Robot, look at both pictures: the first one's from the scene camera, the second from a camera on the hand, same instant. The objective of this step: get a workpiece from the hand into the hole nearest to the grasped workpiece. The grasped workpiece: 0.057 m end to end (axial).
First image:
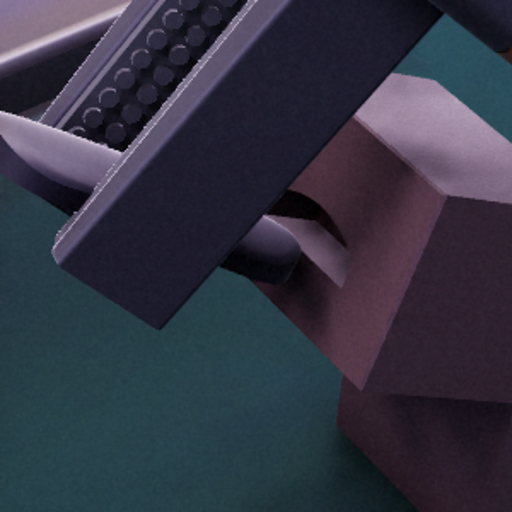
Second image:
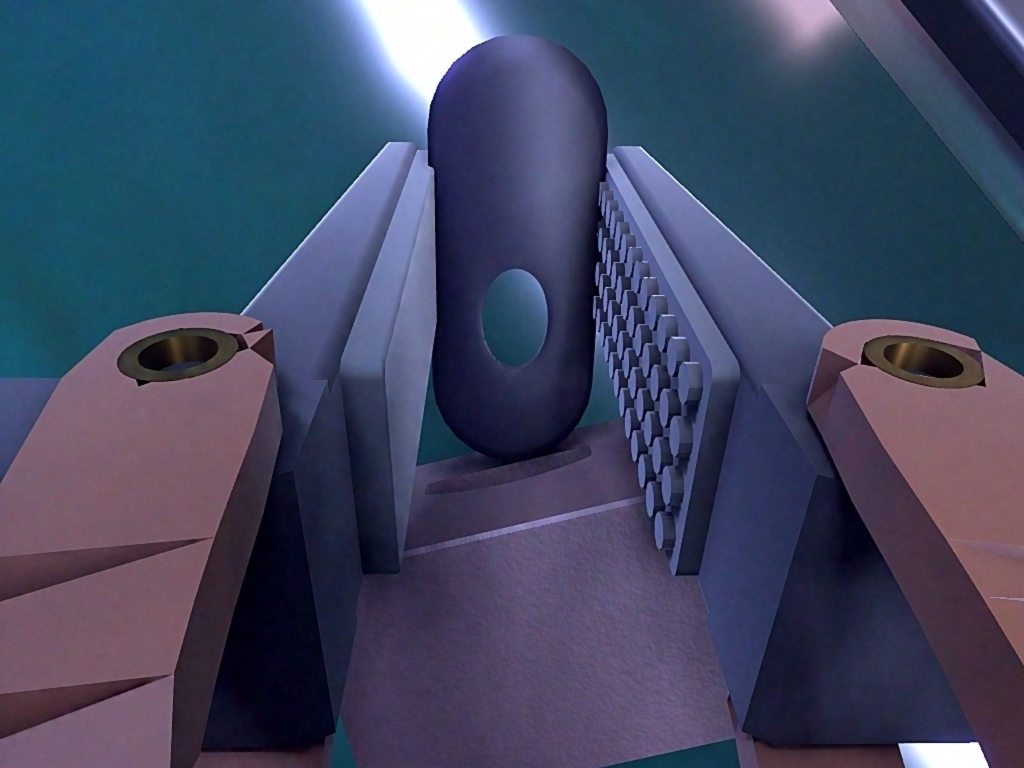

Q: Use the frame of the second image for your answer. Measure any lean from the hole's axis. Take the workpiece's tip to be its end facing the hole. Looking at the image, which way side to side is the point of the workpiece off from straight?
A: Left
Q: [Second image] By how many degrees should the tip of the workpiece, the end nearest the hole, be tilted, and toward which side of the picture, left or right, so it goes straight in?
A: 14° to the right
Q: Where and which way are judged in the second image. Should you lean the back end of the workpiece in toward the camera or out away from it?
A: away
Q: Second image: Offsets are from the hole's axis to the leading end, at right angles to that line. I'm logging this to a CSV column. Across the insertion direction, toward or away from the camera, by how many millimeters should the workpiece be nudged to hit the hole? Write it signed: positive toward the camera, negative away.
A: 5.2
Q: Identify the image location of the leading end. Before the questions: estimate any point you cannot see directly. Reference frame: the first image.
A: (292, 253)
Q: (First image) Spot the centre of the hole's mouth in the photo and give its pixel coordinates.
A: (311, 228)
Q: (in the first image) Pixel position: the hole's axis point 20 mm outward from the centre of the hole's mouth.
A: (212, 216)
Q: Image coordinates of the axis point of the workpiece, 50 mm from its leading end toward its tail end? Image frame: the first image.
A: (23, 147)
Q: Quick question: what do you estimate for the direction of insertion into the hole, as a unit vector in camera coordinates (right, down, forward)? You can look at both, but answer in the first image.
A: [0.75, 0.09, 0.66]
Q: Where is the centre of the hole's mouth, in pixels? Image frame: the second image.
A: (508, 473)
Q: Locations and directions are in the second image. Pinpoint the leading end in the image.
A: (511, 454)
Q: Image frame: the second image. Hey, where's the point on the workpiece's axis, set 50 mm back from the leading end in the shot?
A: (517, 95)
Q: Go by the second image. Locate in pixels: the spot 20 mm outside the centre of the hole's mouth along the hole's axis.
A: (473, 338)
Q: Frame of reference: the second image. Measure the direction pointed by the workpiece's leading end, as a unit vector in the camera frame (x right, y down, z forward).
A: [-0.02, 0.95, 0.32]
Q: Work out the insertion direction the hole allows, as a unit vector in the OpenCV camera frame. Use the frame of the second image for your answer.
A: [0.24, 0.95, 0.19]
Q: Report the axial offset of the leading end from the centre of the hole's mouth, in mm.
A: 1.1 mm
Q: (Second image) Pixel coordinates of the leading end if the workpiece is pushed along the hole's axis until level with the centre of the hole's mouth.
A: (513, 461)
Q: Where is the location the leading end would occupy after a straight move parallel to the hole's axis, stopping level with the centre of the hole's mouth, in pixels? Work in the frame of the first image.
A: (297, 254)
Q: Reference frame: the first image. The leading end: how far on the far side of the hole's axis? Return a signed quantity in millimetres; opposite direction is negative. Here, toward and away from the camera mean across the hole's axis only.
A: 2.9
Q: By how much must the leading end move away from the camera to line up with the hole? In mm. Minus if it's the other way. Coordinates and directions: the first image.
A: -2.9
